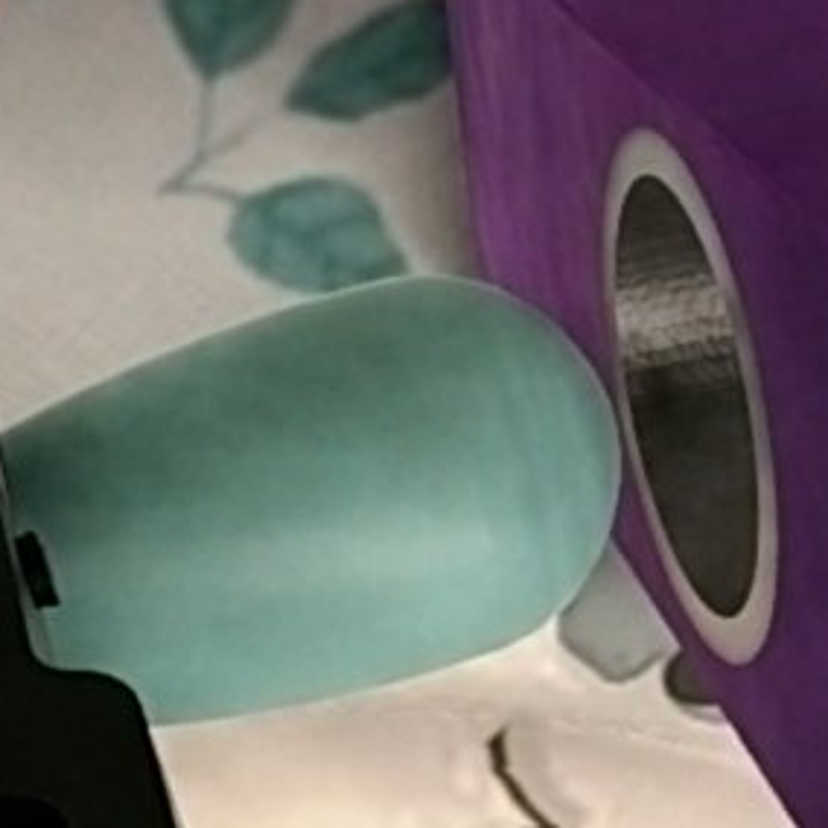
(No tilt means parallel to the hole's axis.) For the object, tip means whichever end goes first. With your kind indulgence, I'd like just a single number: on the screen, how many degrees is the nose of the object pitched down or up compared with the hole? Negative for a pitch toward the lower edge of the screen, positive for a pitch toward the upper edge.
+5°
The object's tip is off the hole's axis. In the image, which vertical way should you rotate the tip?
Down
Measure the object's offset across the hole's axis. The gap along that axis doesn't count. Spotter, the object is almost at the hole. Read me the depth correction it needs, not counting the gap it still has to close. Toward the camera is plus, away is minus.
-2.1 mm
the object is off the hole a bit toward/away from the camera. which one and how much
toward, 2.1 mm
